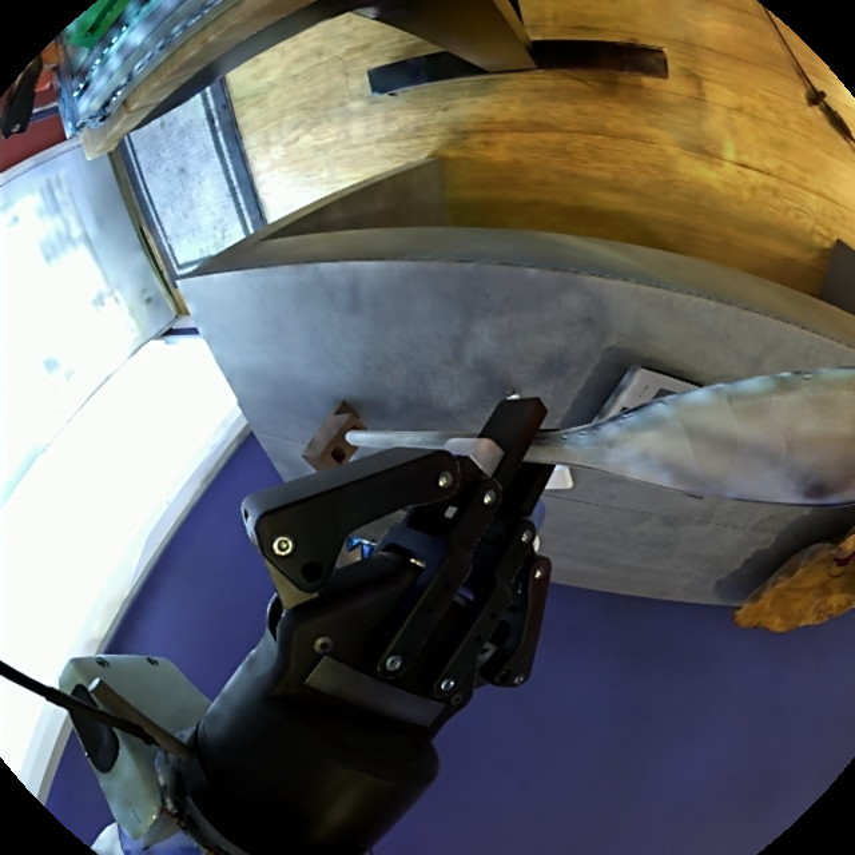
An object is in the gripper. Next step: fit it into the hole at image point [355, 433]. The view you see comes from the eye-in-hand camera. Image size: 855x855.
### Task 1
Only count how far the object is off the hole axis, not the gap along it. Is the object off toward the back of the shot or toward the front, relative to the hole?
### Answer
Toward the front
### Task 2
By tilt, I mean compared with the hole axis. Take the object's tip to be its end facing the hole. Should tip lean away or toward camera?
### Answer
toward
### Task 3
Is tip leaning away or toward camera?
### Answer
away
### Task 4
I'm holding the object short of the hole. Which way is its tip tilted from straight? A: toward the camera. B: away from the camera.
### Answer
B
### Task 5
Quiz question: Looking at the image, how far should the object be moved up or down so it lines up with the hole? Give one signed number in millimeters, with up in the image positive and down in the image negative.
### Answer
+3.7 mm
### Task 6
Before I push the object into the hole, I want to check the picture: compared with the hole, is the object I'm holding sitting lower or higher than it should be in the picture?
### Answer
lower
